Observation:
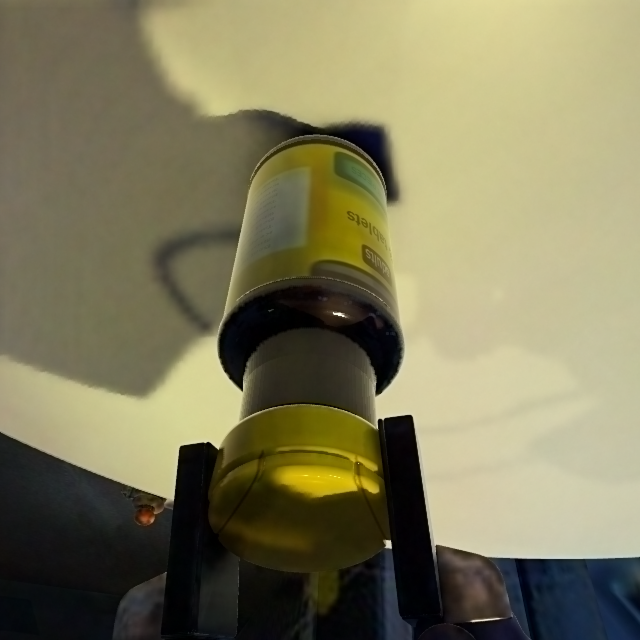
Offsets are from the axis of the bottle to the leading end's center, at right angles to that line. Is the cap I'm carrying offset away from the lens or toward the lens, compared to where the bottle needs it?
It's offset away from the lens.
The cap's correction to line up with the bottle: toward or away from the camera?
Toward
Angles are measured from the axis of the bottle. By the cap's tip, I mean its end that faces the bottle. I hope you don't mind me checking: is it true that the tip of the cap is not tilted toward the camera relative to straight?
Yes
